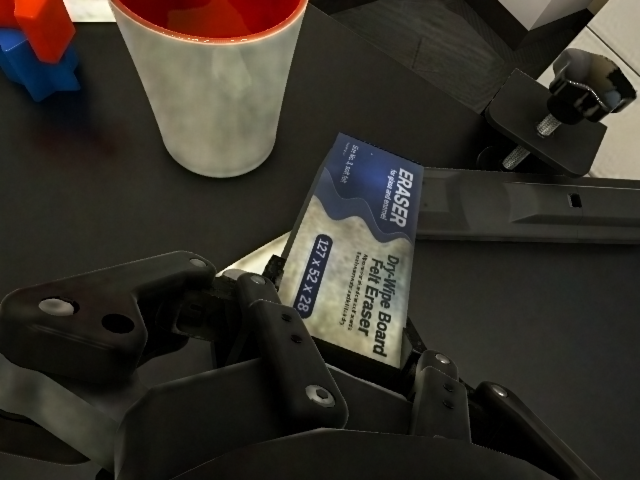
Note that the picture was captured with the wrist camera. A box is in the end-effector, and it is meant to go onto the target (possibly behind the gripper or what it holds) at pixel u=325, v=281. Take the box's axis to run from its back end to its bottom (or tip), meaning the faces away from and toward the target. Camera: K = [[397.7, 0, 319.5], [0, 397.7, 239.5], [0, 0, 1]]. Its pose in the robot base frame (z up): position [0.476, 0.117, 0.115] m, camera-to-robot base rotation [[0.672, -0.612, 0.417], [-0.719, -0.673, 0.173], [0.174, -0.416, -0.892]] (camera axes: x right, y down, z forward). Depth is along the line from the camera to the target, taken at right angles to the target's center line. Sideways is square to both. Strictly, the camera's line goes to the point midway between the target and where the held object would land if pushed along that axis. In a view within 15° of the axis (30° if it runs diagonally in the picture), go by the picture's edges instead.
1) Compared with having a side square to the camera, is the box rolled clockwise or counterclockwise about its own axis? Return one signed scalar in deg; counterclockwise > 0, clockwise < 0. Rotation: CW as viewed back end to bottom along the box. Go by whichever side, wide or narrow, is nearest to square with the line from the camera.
9

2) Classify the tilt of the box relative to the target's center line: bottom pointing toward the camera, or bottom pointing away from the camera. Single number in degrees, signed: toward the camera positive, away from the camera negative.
16

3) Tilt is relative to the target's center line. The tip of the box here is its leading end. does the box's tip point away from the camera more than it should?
no

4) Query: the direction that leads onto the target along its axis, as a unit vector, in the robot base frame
[0.00, 0.00, -1.00]

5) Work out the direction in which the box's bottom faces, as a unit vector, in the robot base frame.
[-0.27, -0.08, -0.96]

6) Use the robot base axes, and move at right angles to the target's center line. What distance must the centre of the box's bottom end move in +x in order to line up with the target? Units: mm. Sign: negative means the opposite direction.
-0.4

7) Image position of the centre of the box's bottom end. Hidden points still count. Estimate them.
[338, 259]

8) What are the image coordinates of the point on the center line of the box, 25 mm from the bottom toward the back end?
[355, 227]

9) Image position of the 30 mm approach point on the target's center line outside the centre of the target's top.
[336, 262]

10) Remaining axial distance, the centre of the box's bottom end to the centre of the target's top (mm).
33.1 mm

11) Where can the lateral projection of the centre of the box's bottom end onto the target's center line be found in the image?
[337, 260]

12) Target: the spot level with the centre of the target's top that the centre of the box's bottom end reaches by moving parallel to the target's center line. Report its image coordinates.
[325, 281]
